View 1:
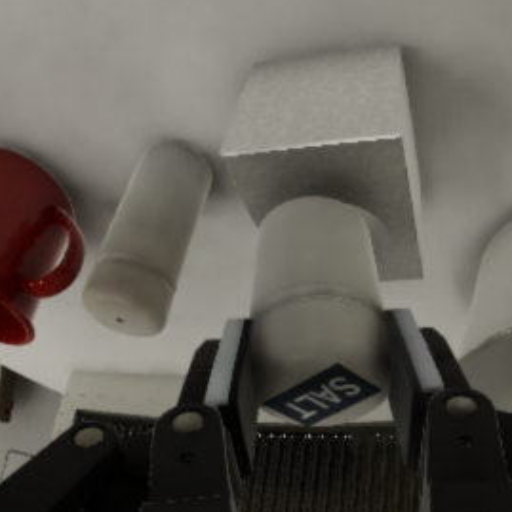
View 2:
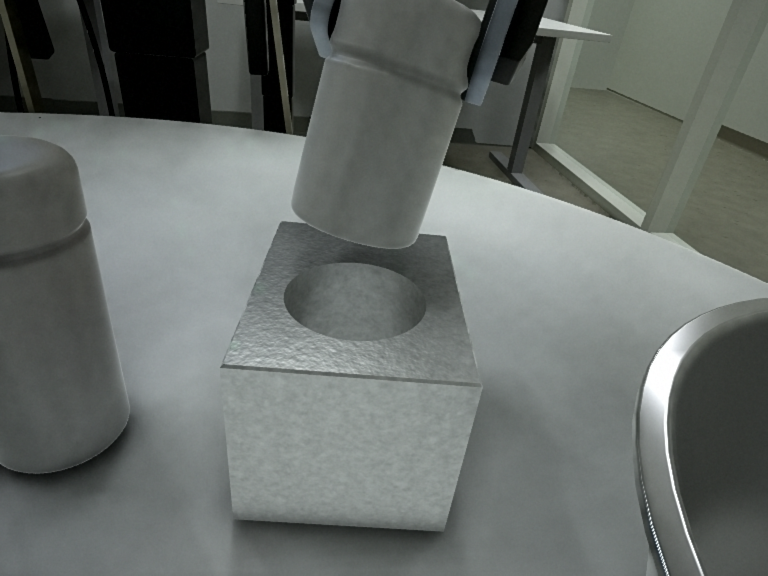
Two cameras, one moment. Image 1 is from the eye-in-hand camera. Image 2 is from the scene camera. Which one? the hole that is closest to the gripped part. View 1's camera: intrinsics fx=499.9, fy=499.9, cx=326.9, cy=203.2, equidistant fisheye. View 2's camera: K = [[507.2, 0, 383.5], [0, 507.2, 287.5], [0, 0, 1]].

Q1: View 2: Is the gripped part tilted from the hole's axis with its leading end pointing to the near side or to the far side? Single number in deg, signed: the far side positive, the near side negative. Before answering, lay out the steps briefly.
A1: If it were straight, the gripped part would be seen about 65° from end-on
It's seen about 76° from end-on
Its back end leans 76 - 65 = 11° to the far side, so its leading end points to the near side
So: -11
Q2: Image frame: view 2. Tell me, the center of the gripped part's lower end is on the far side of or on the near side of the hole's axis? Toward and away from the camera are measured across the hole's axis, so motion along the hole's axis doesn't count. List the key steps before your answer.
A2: View 2: leading end at (352, 226), hole at (355, 297)
View 1: leading end at (312, 239), hole at (334, 237)
Let g be the gap along the axis, d the offset away from view 2's camera, and s the offset to the right in view 2
s ≈ -2.4 mm
In view 2 it looks 20.0 mm out along the axis: 0.84 g + 0.54 d + 0.01 s = 20.0
In view 1 it looks 1.5 mm out along the axis: 0.79 g - 0.58 d - 0.18 s = 1.5
Solving: g = 13.3 mm, d = 16.3 mm
So: far side
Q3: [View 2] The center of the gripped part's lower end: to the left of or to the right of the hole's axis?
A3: left
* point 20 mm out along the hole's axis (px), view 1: (329, 283)
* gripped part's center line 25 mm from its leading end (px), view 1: (315, 294)
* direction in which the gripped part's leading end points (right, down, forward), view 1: [-0.05, -0.58, 0.81]
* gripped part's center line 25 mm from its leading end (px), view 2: (377, 139)
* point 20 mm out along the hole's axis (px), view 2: (361, 230)
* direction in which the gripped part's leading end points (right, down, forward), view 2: [-0.29, 0.90, 0.33]
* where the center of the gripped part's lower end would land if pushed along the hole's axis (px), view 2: (349, 267)
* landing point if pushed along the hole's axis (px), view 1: (317, 208)
